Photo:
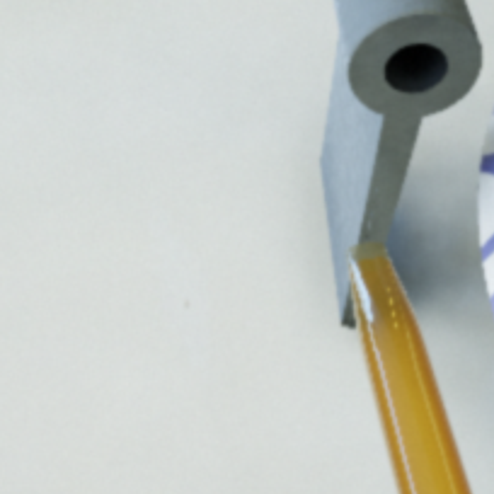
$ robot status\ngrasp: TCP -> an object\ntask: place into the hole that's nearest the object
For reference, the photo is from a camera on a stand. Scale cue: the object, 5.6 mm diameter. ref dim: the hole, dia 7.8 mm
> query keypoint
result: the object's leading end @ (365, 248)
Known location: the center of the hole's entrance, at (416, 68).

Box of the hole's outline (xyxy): [384, 43, 447, 93]
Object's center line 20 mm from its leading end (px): (419, 441)
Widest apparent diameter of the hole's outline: 64 px
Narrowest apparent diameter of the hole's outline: 48 px
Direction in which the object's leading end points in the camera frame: [-0.26, -0.65, 0.72]
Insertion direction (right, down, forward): [-0.18, -0.65, 0.74]
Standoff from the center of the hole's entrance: 0.027 m
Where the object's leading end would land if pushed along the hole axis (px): (335, 66)

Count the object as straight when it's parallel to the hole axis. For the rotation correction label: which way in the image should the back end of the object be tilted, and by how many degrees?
Left, 5°

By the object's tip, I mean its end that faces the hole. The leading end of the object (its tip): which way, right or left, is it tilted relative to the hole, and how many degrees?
Left, 5°

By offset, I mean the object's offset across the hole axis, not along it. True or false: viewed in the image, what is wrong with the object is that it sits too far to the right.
False

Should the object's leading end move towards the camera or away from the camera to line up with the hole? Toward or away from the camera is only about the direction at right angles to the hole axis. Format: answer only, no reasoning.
Away

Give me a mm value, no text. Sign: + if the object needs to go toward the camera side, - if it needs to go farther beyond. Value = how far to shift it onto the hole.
-3
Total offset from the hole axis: 0.010 m
